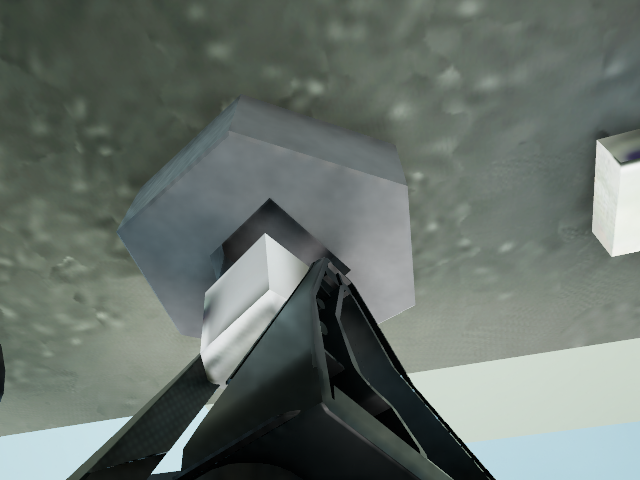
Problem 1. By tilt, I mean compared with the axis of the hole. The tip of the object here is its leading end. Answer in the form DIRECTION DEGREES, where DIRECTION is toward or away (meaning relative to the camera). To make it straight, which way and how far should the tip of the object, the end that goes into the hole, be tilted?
toward 2
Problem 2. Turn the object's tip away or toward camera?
toward
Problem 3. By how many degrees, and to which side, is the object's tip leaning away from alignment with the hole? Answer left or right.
8 degrees, left
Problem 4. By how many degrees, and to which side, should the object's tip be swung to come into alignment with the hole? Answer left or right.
8 degrees, right
